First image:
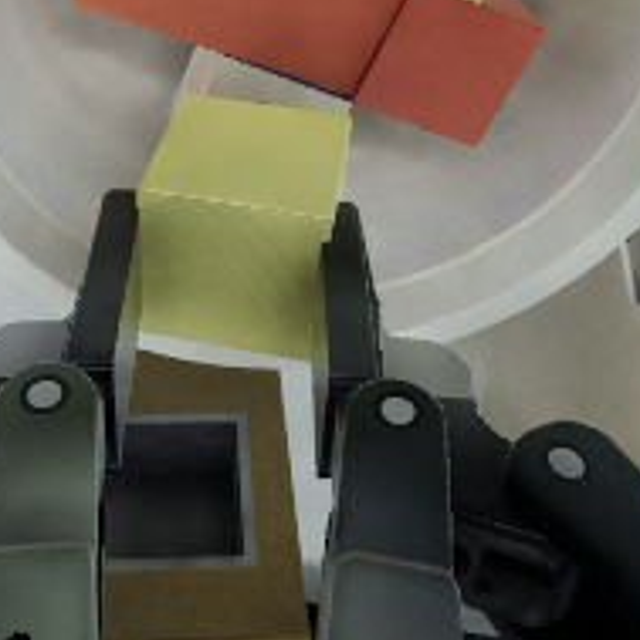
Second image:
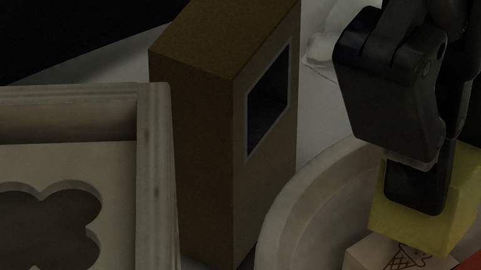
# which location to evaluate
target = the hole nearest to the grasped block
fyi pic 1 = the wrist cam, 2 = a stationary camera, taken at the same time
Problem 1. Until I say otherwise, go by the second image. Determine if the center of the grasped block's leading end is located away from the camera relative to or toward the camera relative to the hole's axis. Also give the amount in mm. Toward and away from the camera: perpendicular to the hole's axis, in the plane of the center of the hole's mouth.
Toward, 10.1 mm
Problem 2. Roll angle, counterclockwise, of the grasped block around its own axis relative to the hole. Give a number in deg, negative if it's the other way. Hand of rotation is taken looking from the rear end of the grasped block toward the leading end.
-15
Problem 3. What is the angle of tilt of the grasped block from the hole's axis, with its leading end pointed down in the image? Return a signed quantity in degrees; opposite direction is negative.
0
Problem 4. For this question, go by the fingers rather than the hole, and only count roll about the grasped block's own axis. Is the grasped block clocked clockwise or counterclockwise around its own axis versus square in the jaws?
Clockwise
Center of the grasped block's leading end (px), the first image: (243, 287)
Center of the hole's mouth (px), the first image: (164, 485)
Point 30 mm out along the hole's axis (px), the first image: (164, 387)
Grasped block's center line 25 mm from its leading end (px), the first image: (249, 174)
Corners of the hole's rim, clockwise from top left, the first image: (93, 424), (236, 421), (244, 556), (79, 561)
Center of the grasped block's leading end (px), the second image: (390, 175)
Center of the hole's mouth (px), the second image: (268, 100)
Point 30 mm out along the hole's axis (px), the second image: (340, 127)
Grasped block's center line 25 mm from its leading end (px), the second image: (455, 200)
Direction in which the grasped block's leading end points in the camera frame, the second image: [-0.88, -0.35, 0.34]
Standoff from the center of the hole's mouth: 56.6 mm
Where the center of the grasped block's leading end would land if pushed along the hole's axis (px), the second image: (250, 121)
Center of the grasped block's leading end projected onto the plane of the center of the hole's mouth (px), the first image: (230, 488)
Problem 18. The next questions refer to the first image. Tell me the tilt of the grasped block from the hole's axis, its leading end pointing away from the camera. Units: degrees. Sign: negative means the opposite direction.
0
